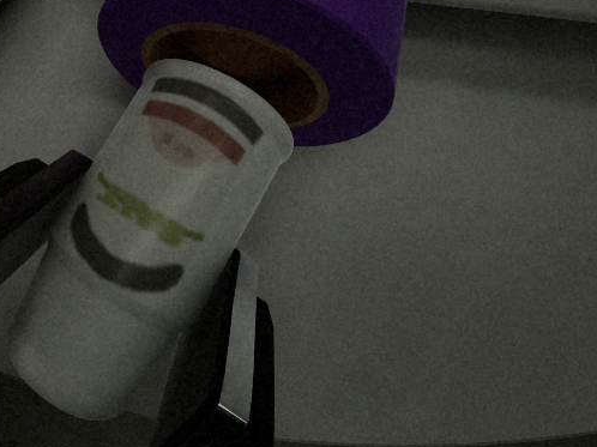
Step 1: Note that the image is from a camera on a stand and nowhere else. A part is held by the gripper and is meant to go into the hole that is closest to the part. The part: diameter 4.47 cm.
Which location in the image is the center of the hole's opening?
[228, 85]

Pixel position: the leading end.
[216, 111]

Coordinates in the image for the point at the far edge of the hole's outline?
[217, 116]

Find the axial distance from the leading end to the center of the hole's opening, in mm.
8.5

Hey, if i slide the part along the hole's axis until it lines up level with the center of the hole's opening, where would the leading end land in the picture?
[225, 85]

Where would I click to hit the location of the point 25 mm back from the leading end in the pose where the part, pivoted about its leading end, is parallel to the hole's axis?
[186, 197]

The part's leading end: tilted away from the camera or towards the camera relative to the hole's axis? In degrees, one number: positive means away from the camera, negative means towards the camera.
-1

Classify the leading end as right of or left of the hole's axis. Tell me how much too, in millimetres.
0.7 mm left

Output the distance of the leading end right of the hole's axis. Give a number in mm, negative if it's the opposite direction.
-0.7

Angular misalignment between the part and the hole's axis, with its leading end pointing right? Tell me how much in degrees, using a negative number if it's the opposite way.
11

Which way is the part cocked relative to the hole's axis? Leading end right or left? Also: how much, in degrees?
11° right

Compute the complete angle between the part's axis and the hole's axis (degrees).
11
